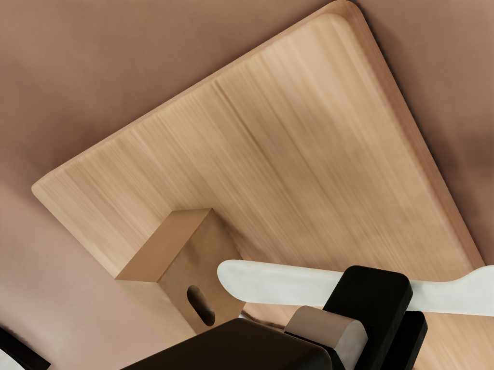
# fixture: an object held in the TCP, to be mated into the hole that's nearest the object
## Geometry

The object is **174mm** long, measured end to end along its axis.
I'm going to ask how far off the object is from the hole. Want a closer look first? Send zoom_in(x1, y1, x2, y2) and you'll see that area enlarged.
zoom_in(150, 150, 370, 370)
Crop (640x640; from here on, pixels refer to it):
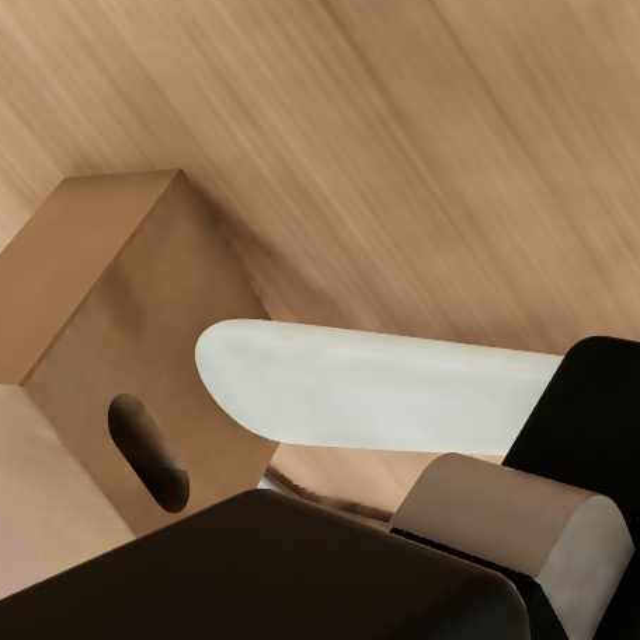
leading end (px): (208,377)
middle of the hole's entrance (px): (150,454)
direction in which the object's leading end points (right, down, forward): [-0.79, 0.08, 0.60]
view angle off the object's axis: 49.3°
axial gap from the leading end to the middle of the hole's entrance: 11 mm
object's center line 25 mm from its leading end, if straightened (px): (345,385)
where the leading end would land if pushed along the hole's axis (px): (156,374)

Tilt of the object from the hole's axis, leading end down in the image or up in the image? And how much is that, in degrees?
up, 1.4°

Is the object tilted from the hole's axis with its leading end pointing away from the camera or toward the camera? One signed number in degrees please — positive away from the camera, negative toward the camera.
+1.2
